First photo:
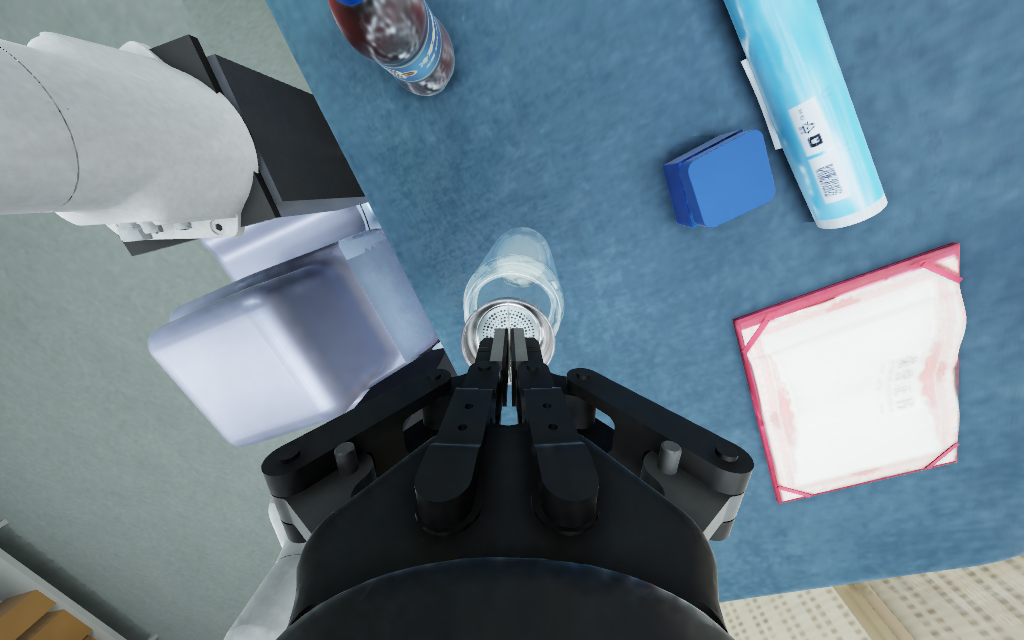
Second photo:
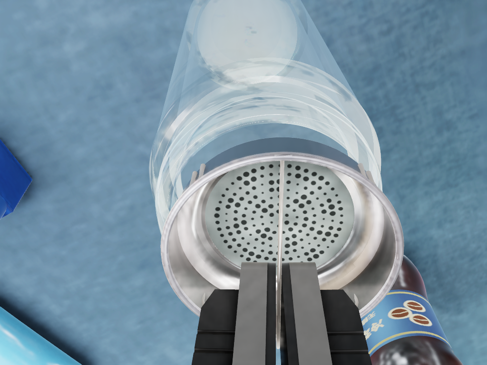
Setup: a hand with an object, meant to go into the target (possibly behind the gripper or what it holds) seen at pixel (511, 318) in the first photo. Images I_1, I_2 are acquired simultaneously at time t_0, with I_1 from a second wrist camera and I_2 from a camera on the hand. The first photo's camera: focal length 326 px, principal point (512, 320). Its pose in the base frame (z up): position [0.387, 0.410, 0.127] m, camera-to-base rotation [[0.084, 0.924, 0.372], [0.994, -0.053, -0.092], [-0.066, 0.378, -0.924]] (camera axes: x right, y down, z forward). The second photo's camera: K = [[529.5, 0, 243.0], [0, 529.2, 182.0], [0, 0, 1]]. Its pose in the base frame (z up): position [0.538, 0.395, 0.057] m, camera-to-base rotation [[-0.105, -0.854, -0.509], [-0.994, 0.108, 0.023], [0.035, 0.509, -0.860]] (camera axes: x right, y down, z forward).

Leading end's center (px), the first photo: (508, 333)
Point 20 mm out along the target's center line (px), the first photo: (509, 331)
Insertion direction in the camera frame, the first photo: [0.07, -0.38, 0.92]
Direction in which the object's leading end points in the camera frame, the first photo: [0.00, -0.35, 0.94]
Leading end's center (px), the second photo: (278, 218)
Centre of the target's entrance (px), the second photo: (270, 216)
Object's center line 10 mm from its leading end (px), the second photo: (280, 245)
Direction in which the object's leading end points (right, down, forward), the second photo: [0.03, -0.53, 0.85]
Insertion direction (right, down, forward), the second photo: [-0.04, -0.51, 0.86]
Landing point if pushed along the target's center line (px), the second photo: (275, 196)
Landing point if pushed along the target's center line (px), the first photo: (509, 327)
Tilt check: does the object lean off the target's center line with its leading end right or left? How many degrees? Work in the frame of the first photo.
3.3° left
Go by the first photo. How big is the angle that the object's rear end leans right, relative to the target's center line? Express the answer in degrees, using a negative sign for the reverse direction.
3.3
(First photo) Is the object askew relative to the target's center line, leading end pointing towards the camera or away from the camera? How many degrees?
2.1° away
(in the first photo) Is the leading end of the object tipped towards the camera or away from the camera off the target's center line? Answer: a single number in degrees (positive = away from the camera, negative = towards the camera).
2.1
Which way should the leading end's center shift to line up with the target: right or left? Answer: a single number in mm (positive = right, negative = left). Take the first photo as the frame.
0.2
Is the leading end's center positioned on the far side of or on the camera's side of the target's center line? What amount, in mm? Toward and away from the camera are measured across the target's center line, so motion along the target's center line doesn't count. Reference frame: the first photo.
6.1 mm to the far side
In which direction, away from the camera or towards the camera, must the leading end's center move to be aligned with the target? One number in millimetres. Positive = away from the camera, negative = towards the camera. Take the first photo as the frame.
-6.1
